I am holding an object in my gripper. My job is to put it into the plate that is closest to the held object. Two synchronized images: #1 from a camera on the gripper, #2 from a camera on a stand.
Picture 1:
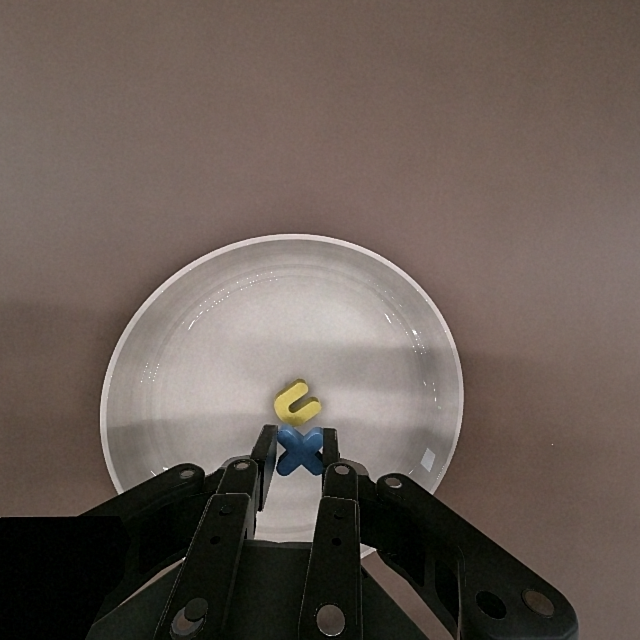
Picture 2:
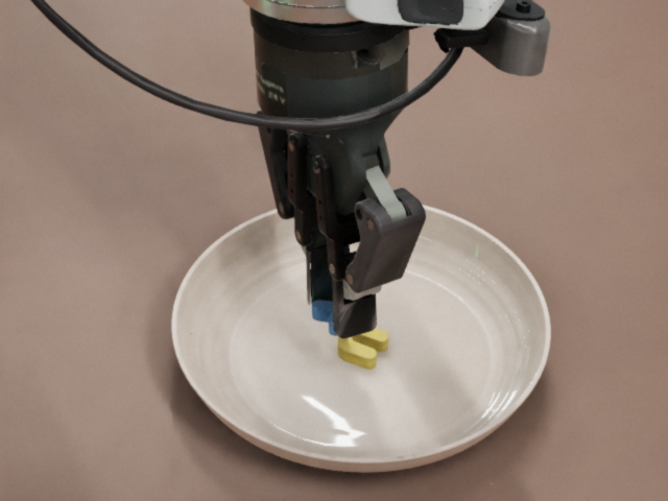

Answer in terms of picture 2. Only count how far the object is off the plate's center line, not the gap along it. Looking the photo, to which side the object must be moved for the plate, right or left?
Right
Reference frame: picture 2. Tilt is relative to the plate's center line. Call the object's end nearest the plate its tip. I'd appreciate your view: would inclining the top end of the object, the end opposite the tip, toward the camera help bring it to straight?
Yes
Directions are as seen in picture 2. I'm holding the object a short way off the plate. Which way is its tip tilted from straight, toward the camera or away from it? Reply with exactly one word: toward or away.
toward
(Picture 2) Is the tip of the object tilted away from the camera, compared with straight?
No
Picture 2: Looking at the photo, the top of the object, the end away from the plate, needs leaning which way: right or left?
right
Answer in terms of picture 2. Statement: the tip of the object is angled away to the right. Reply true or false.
true
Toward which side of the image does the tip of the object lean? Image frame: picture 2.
Right
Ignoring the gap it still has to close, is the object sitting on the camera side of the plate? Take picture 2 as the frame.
Yes
